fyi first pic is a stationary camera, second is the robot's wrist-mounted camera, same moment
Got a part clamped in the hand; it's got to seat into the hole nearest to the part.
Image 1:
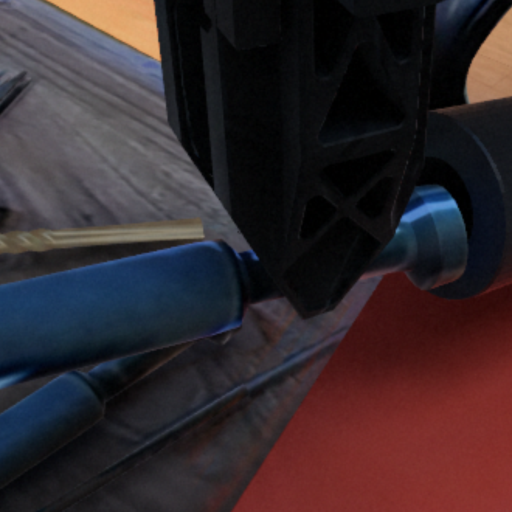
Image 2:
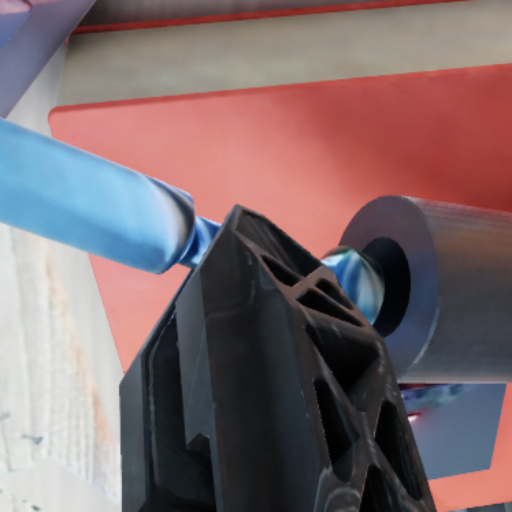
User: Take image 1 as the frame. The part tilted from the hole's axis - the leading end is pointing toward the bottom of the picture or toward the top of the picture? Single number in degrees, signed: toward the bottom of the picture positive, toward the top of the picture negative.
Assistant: 3

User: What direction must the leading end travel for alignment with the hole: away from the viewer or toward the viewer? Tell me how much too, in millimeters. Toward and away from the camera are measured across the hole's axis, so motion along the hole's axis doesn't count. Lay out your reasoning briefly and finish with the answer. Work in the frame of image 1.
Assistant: Image 1: leading end at (442, 232), hole at (435, 207)
Image 2: leading end at (353, 300), hole at (379, 287)
Let g be the gap along the axis, d the offset away from image 1's camera, and s the offset downward in image 1
s ≈ 4.5 mm
In image 1 it looks 0.0 mm out along the axis: 0.75 g + 0.66 d - 0.01 s = 0.0
In image 2 it looks 2.8 mm across the axis (down is positive): -1.0 d + 0.02 s = 2.8
Solving: g = 2.4 mm, d = -2.7 mm
Final answer: 2.7 mm away

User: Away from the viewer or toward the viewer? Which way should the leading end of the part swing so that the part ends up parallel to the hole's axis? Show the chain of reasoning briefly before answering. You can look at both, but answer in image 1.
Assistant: If it were straight, the part would be seen about 49° from end-on
It's seen about 63° from end-on
Its back end leans 63 - 49 = 14° away from the viewer, so its leading end points toward the viewer
Final answer: away
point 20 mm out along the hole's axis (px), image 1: (347, 231)
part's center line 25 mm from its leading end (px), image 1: (308, 263)
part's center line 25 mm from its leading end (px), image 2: (241, 257)
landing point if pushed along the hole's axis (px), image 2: (364, 301)
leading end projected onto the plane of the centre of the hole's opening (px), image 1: (452, 229)

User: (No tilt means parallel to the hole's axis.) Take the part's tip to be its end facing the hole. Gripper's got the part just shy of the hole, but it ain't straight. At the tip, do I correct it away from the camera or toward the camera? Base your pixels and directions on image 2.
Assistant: Toward

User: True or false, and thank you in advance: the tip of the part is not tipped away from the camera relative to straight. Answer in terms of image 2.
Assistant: False
